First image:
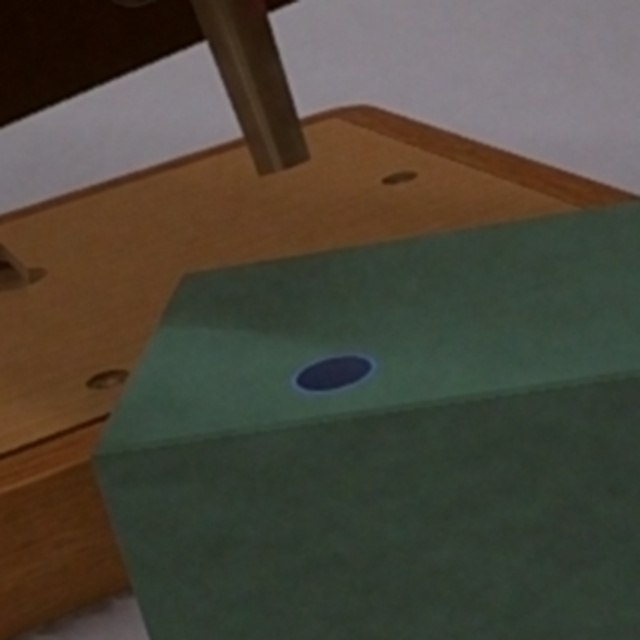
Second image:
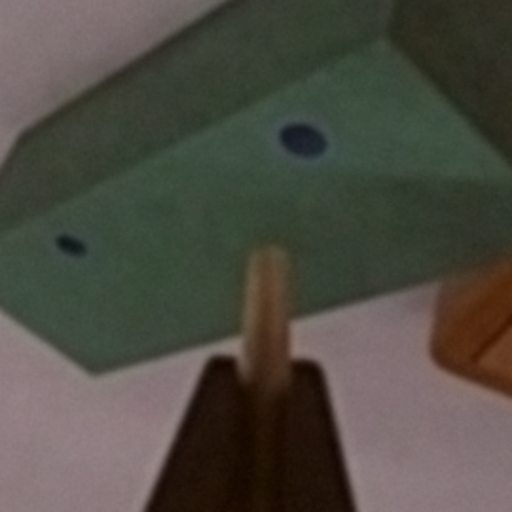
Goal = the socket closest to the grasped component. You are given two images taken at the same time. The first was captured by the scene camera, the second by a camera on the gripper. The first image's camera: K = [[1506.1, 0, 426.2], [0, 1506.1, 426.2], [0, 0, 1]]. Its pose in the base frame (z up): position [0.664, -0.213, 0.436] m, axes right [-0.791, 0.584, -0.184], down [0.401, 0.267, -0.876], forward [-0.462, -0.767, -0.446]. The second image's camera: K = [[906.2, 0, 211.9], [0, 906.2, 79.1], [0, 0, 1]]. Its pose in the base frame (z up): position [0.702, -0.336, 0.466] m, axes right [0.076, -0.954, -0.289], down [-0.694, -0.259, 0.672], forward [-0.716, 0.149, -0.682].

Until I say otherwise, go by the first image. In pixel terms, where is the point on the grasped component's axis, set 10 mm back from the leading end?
(248, 59)
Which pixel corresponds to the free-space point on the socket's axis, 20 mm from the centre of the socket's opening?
(287, 177)
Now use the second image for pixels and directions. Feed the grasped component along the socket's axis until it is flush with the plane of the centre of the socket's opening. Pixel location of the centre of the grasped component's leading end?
(304, 142)
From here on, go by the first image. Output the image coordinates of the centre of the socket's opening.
(333, 373)
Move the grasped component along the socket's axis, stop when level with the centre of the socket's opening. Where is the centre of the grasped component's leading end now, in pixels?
(333, 371)
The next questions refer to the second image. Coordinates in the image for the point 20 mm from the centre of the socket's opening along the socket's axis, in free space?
(269, 250)
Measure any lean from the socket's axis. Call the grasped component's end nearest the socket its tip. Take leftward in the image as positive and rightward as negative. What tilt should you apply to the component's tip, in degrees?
-13°
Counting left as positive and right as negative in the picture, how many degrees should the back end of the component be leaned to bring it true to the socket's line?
13°
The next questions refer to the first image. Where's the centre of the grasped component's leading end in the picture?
(285, 167)
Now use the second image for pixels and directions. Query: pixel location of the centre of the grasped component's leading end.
(269, 257)
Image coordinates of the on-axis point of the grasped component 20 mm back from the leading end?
(264, 405)
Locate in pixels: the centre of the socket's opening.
(303, 141)
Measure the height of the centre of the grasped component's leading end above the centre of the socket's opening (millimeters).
20.9
